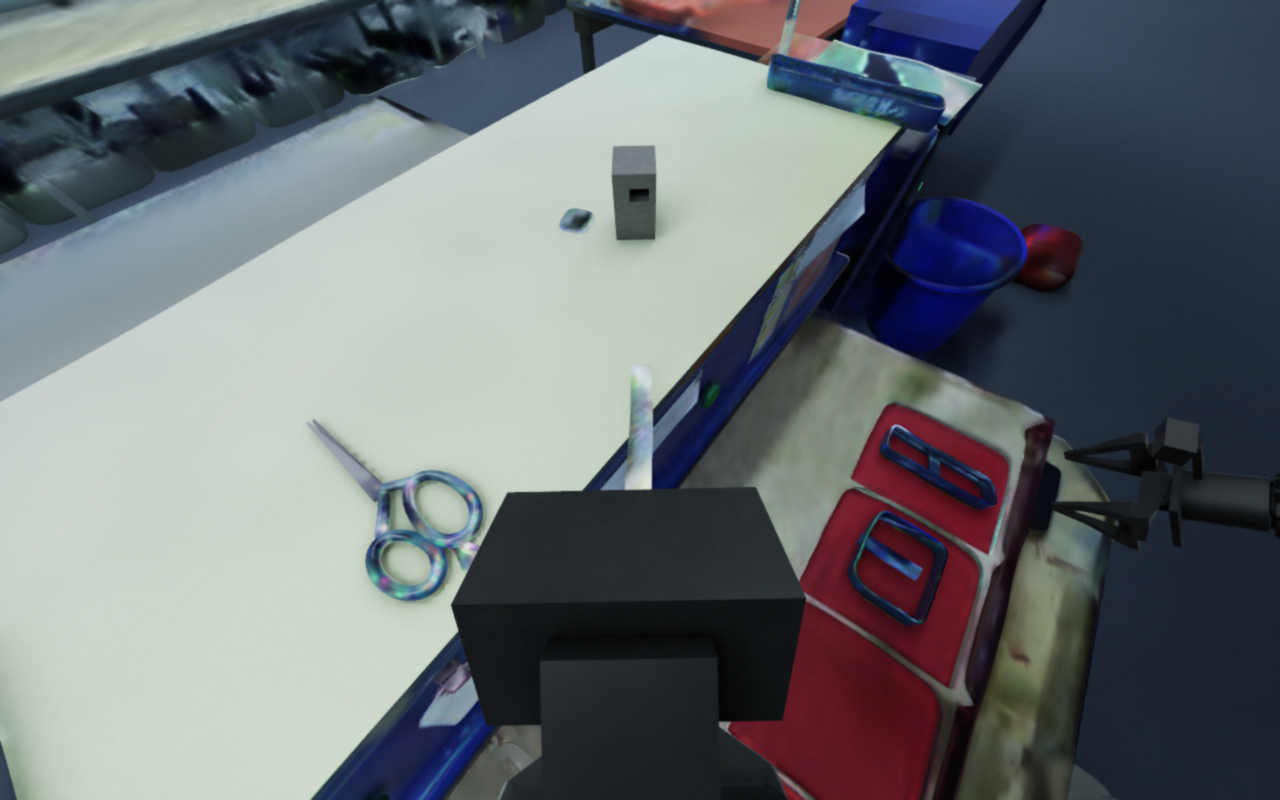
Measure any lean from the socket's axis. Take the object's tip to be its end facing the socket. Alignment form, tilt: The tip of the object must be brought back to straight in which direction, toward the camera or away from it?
The tip must be brought back 14° toward the camera.

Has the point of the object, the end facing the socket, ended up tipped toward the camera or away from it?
Away from it

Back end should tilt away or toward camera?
away

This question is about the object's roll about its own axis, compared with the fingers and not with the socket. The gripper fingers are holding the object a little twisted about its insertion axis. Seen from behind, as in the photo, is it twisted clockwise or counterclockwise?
Clockwise

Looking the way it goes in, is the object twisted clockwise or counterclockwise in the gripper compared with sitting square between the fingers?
It's twisted clockwise in the gripper.

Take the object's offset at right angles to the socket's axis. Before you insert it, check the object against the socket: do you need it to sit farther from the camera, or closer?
Closer

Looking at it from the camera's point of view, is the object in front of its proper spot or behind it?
behind
